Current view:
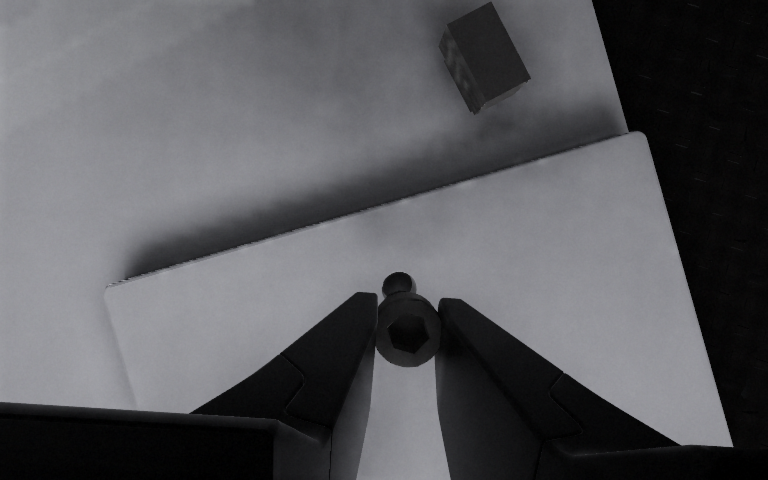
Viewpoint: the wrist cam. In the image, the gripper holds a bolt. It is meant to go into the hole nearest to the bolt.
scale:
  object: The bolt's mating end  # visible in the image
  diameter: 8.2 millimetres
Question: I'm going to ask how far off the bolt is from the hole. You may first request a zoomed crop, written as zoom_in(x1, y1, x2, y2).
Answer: zoom_in(350, 250, 450, 350)
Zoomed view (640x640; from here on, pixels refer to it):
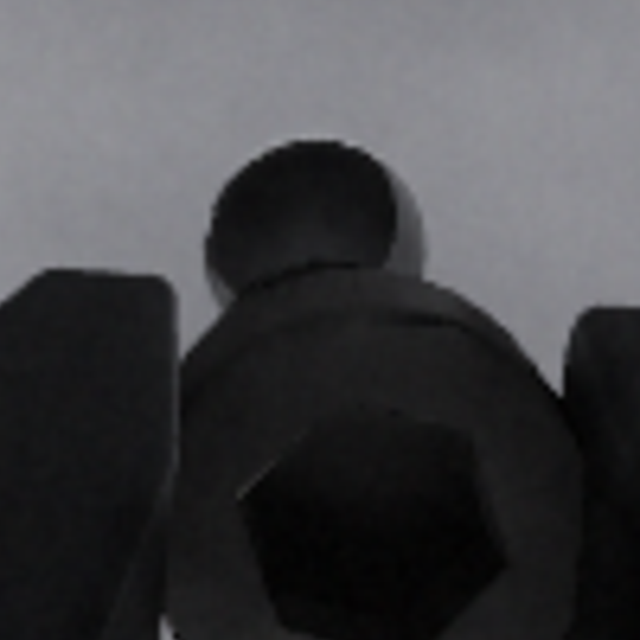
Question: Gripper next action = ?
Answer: Move the bolt 1.0 mm to the right and 2.4 mm toward the top of the picture. Then push it straight in.
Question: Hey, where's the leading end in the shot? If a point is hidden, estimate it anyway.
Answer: [318, 370]
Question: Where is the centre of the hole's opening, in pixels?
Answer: [315, 248]
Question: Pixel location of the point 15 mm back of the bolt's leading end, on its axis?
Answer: [344, 445]
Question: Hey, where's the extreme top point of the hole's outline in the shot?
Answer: [315, 139]
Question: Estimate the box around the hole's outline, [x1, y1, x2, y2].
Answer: [206, 139, 423, 357]
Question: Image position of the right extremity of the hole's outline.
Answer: [424, 248]
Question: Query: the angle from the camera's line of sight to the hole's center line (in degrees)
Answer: 6.7°
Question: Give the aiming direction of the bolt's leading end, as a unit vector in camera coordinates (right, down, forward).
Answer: [-0.03, -0.04, 1.00]
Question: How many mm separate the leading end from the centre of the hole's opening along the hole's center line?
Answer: Hard to tell from nearly end-on: probably 8 to 24 mm. A look from the side would settle it.
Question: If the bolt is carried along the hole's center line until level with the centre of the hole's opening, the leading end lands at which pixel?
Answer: [291, 307]
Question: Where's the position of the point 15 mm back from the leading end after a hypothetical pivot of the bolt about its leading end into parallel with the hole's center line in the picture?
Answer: [345, 434]
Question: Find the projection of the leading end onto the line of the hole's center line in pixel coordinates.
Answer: [345, 303]
